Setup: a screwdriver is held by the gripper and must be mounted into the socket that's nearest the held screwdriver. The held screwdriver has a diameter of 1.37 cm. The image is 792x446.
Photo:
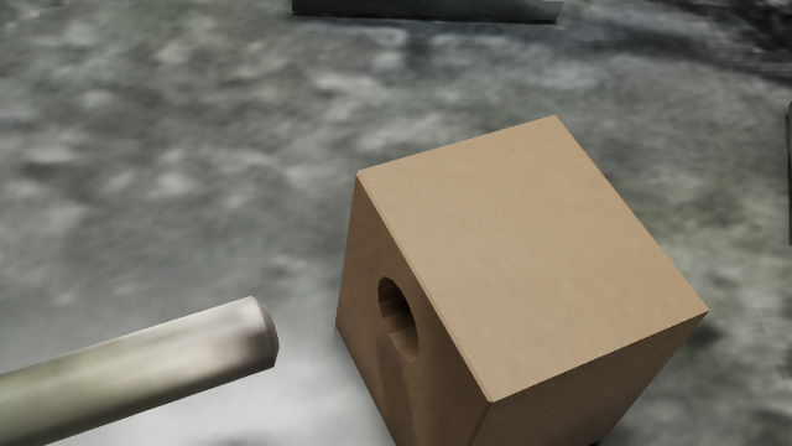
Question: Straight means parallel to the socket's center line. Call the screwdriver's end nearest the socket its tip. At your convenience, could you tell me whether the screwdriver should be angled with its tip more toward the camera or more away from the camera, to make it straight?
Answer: Away
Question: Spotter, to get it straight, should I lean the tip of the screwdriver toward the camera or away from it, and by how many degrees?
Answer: Away from the camera, 3.5°
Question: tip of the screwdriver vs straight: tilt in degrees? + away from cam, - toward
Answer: -3.5°
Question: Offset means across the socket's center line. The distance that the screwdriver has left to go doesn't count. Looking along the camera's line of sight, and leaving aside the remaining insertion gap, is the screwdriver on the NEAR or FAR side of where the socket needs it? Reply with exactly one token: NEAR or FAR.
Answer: FAR
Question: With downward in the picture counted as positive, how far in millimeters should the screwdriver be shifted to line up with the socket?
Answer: +6.2 mm
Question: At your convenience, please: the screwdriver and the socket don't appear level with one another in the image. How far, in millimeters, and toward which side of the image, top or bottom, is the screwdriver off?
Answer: Toward the top, 6.2 mm
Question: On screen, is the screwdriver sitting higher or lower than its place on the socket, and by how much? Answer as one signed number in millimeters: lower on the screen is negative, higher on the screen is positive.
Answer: +6.2 mm
